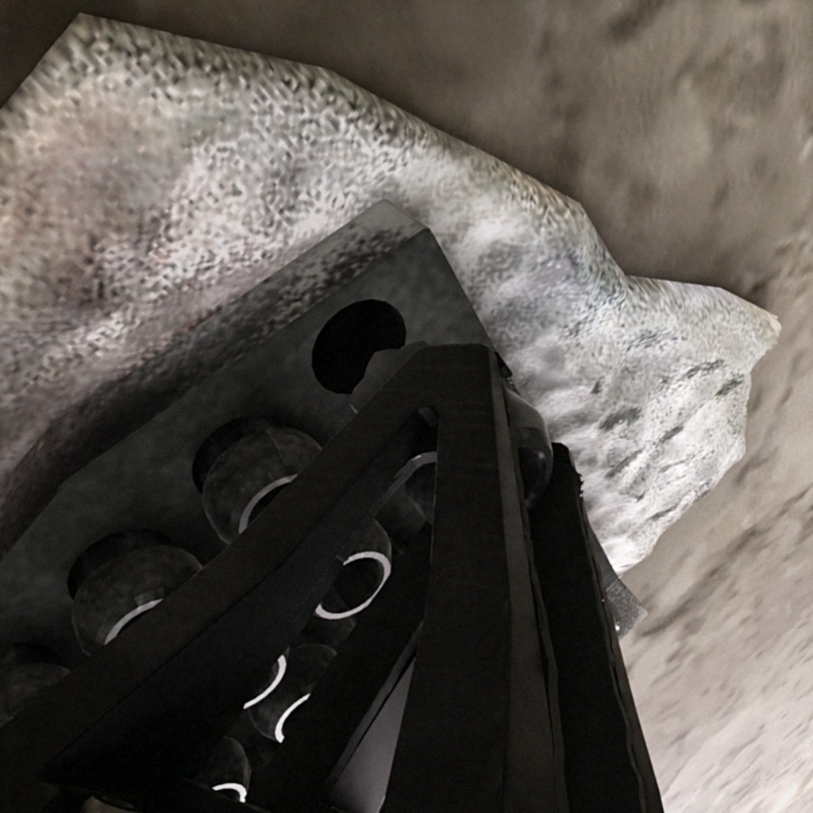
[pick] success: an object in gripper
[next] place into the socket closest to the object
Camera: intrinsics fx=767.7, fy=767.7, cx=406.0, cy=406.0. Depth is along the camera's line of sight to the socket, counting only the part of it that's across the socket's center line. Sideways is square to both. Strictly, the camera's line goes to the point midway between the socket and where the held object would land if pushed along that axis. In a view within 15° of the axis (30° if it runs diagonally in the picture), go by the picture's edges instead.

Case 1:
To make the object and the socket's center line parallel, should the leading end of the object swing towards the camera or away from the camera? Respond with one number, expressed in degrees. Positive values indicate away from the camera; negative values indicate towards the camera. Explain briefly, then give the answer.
Leading end at [394, 386]
10 mm back along its center line: [430, 419]
If it were straight, that would be at [429, 420]
The difference has a component of 0.0 px away from the camera
At about 4.34 px/mm, that's 0.0 / 4.34 = 0.0 mm
Its rear end leans asin(0.0 / 10) = 0° that way
So: 0
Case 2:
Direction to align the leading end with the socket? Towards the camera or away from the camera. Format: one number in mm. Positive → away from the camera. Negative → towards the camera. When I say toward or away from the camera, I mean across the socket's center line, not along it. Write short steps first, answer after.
Leading end at [394, 386], socket at [359, 347]
Gap along the axis ≈ 14.1 mm
Pushed straight in, it lands at [352, 345]
Its miss has a component of 7.2 px towards the camera
Scale that way ≈ 4.36 px/mm
Offset = 7.2 / 4.36 = 1.7 mm
So: +1.7
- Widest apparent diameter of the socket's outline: 107 px
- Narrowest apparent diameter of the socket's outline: 80 px
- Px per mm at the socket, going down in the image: 5.8
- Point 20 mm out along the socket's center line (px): [422, 408]
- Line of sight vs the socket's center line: 42 degrees
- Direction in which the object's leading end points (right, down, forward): [-0.54, -0.50, 0.67]
